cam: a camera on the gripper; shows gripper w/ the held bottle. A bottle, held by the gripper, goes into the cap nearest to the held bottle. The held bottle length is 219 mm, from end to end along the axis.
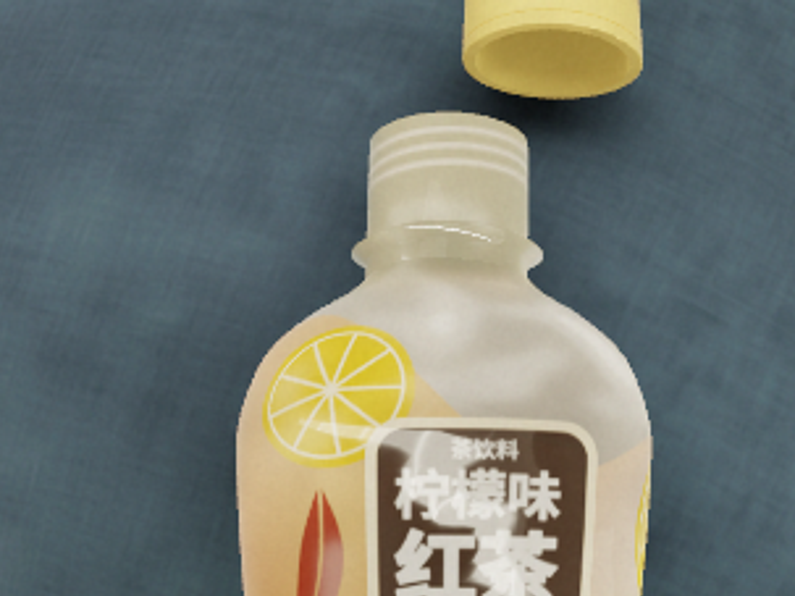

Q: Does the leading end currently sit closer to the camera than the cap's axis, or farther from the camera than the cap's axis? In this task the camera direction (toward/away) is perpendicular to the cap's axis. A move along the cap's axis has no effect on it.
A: closer
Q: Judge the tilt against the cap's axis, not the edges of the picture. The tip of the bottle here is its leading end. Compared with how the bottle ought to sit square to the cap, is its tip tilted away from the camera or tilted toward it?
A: Away from the camera
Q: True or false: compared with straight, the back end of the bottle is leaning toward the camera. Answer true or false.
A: true
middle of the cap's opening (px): (552, 64)
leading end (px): (448, 146)
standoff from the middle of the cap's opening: 1.93 cm
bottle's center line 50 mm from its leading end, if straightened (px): (445, 426)
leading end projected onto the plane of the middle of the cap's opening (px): (450, 54)
